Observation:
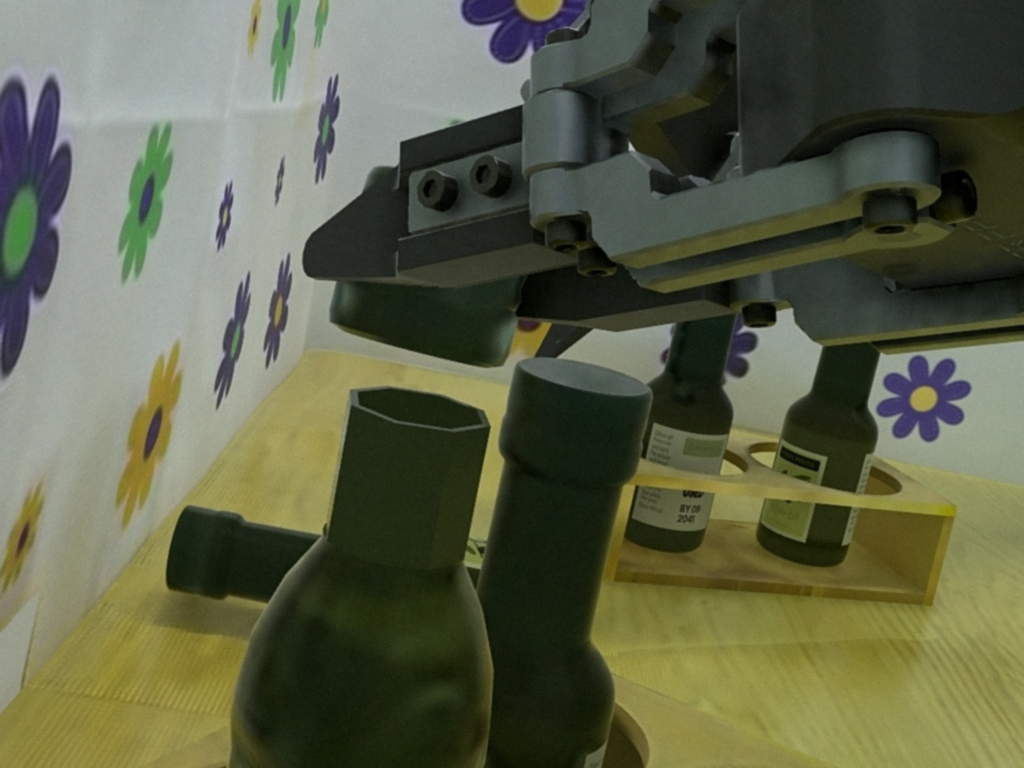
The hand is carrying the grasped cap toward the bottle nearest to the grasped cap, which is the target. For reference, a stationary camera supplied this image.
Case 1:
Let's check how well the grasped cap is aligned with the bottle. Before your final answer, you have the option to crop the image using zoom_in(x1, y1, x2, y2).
zoom_in(260, 220, 550, 510)
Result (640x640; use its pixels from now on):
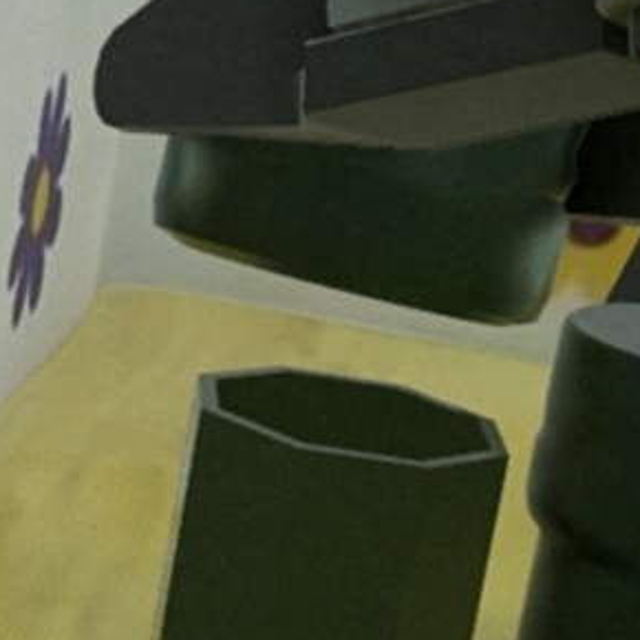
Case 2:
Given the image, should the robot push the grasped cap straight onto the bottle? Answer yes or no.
No. Swing the grasped cap's upper end 4 degrees to the left and 10 degrees toward the viewer, pivoting on its lower end. Shift the grasped cap 2.5 mm to the right and 2.5 mm away from the viewer. Then push it straight on.
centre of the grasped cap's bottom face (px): (342, 284)
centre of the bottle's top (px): (351, 414)
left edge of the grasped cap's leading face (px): (148, 234)
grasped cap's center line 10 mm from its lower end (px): (374, 160)
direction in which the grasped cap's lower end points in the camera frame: [-0.25, 0.97, 0.04]
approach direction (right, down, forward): [-0.20, 0.96, 0.22]
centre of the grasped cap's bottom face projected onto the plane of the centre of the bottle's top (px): (318, 416)
